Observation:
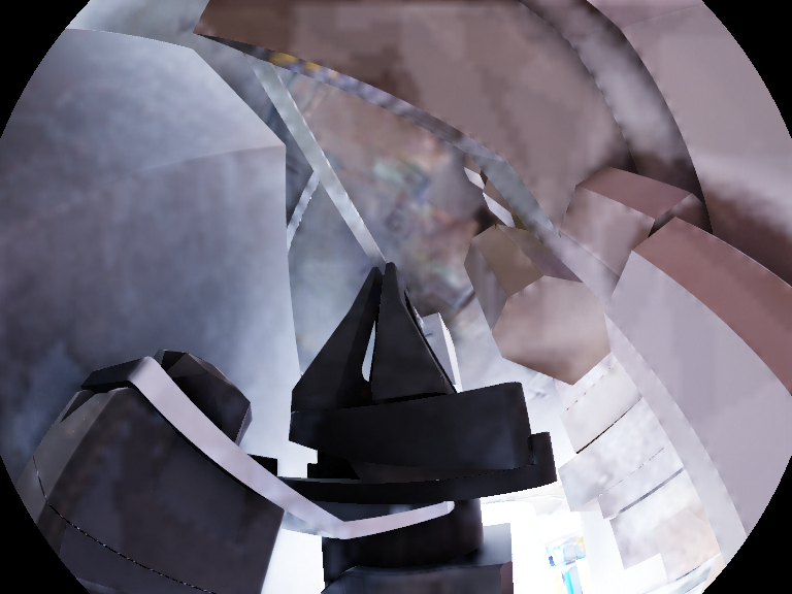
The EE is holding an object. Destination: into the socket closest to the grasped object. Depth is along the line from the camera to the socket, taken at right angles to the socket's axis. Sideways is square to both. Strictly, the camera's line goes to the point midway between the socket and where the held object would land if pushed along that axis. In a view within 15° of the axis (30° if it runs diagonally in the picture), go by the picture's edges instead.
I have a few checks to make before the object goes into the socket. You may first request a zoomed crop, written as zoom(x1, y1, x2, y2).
zoom(350, 290, 460, 400)
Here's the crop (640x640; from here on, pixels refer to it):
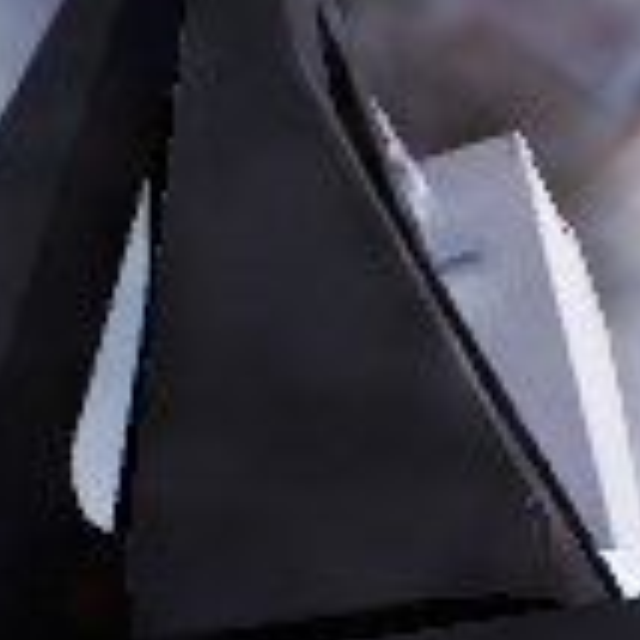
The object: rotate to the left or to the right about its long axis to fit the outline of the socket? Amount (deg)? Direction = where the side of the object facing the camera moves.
Unclear from this view: somewhere between 3 degrees left and 26 degrees right. A closer look or another angle would help.
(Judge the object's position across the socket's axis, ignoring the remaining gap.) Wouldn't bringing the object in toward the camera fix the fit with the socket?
Yes
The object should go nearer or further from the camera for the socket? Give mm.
Nearer, 4.8 mm.
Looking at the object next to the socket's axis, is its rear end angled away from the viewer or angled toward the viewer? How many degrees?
Hard to tell from this view: somewhere between 5 degrees toward and 45 degrees away. I'd look again from closer, or from another side.
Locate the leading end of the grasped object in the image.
(408, 214)
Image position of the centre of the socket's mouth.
(429, 246)
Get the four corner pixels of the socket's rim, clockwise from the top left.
(372, 231), (474, 201), (488, 261), (383, 292)
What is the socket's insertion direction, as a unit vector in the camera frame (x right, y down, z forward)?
[0.34, 0.53, 0.78]
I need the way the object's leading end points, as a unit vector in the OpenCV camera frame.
[0.35, 0.56, 0.75]
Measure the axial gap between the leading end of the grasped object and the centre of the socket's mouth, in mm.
0.3
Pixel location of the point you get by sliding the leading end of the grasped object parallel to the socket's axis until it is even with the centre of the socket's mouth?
(409, 215)
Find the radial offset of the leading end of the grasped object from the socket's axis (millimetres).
4.8
